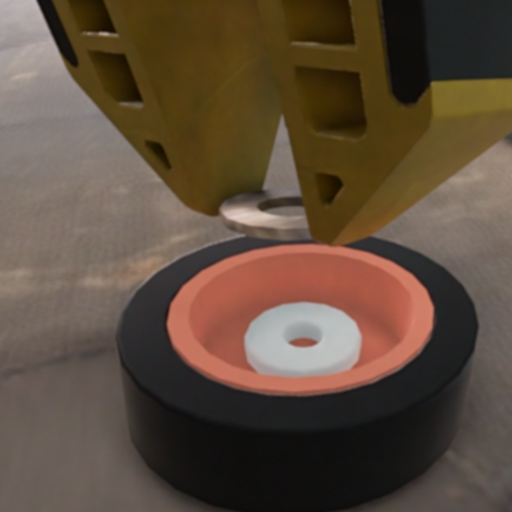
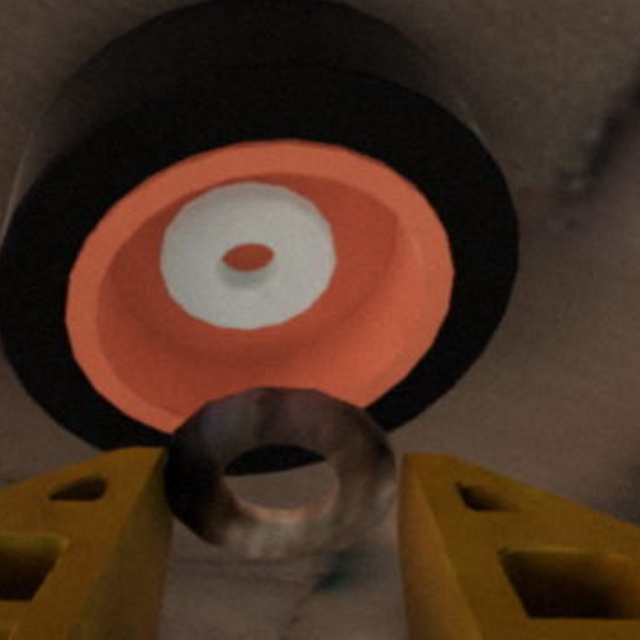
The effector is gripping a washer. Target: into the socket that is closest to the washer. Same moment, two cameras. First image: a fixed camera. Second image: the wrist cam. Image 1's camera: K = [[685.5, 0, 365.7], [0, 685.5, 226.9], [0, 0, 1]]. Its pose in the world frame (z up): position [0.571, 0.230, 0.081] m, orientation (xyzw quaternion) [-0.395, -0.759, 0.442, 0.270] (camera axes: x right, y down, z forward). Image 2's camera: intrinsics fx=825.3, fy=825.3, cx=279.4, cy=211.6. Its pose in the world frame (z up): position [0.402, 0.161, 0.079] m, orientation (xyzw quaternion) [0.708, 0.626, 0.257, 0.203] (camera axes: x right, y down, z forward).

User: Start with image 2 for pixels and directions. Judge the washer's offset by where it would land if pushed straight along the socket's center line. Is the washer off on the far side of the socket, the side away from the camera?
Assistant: Yes

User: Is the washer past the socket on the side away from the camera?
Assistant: Yes

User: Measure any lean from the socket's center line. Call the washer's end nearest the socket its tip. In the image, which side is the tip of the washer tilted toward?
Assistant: Right

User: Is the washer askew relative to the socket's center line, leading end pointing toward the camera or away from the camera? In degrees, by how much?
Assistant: 7° away

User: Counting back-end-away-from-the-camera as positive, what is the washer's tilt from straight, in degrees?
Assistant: -7 degrees
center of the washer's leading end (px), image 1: [293, 216]
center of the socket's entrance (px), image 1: [303, 305]
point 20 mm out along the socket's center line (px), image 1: [305, 217]
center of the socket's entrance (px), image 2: [260, 314]
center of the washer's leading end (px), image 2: [280, 471]
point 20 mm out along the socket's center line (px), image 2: [277, 441]
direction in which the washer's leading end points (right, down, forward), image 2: [0.02, -0.53, 0.85]
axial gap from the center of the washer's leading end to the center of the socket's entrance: 21.4 mm
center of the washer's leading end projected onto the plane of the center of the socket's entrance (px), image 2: [262, 333]
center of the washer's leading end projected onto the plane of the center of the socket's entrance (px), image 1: [292, 313]

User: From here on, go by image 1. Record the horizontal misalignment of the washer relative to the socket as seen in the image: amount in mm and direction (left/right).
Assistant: 2.2 mm left
